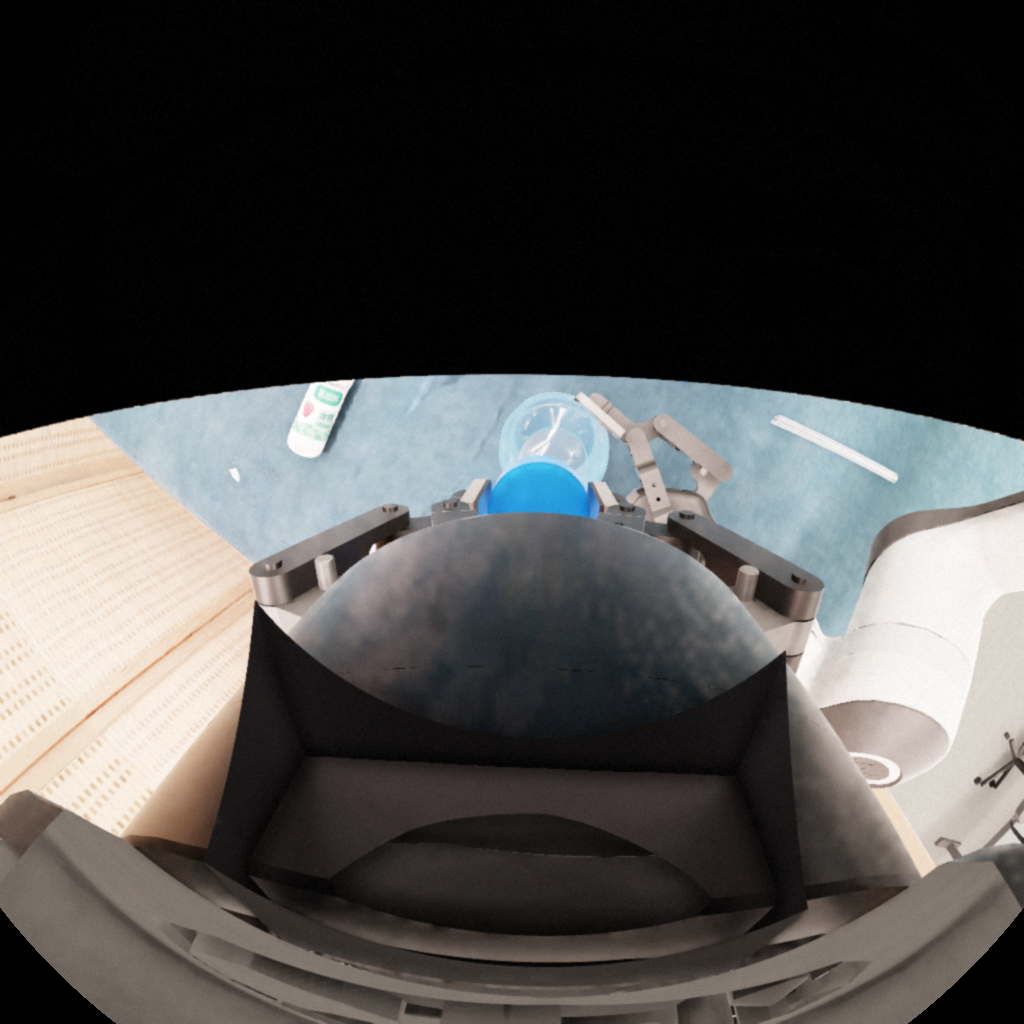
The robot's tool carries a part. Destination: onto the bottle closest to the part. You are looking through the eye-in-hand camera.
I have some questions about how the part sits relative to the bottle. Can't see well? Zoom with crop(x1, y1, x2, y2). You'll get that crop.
crop(460, 380, 640, 560)
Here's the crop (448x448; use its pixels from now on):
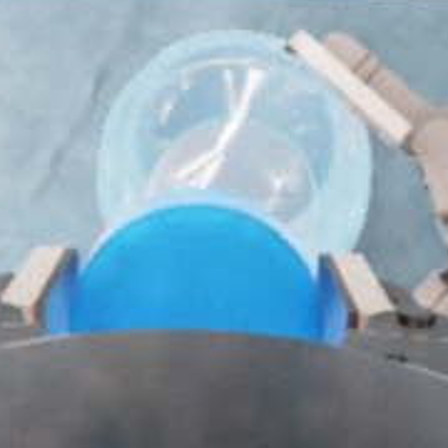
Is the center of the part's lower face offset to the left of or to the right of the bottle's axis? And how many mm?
6 mm left
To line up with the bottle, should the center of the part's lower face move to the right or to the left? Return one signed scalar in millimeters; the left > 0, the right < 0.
-6
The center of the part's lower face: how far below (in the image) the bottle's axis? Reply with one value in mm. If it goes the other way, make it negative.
13
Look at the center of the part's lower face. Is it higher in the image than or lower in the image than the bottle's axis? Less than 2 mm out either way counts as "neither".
lower
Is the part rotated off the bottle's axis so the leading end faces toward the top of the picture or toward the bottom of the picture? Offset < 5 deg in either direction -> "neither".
neither
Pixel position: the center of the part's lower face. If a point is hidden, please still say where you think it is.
(197, 304)
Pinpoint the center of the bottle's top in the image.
(231, 211)
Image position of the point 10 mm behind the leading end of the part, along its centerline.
(196, 318)
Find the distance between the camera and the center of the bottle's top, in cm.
21.2 cm
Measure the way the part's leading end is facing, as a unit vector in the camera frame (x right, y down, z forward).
[0.07, -0.25, 0.97]
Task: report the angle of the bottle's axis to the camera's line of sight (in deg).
9
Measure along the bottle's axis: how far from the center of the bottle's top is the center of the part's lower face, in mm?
Hard to tell when looking along the axis: about 6 to 29 mm. A side view would help.
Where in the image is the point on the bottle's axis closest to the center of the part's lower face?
(231, 233)
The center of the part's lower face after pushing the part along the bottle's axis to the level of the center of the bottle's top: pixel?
(202, 275)
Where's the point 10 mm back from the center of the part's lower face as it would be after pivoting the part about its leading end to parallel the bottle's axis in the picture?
(195, 319)
